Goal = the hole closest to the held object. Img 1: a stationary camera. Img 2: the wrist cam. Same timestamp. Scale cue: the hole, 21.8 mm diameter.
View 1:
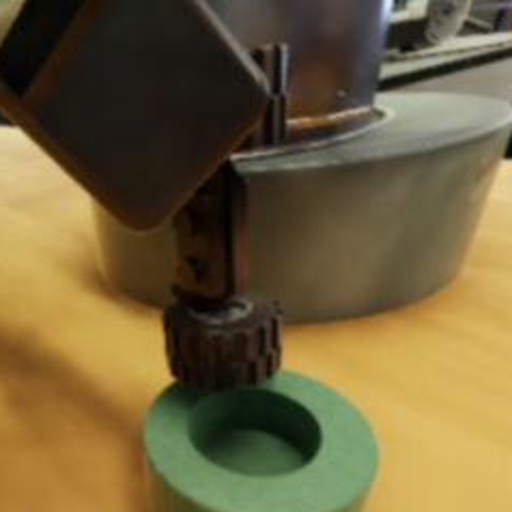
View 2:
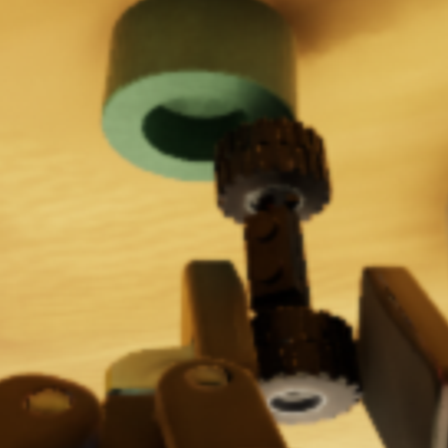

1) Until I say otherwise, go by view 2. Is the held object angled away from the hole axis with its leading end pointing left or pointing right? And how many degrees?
Left, 5°

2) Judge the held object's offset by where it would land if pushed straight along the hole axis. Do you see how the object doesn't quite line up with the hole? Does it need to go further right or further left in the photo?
It needs to go further left.

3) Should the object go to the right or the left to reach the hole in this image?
The left

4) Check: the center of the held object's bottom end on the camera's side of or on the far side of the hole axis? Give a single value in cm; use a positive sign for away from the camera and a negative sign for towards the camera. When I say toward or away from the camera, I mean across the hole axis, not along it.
-0.11

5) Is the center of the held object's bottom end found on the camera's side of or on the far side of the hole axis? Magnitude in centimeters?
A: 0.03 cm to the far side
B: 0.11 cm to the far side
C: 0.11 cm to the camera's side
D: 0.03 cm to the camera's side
C

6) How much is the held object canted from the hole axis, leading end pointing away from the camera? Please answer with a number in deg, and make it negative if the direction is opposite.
+2

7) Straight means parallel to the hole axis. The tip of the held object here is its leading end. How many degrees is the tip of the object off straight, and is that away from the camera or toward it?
2°, away from the camera
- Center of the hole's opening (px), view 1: [251, 426]
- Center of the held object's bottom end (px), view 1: [222, 363]
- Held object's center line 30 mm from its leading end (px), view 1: [214, 201]
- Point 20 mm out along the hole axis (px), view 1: [259, 325]
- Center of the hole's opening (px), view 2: [198, 130]
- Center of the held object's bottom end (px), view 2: [268, 149]
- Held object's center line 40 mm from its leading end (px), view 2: [290, 350]
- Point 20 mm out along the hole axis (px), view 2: [193, 222]
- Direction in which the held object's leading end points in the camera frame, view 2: [-0.01, -0.77, 0.64]
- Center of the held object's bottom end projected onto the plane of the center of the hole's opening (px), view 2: [268, 129]
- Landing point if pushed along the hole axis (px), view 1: [221, 381]
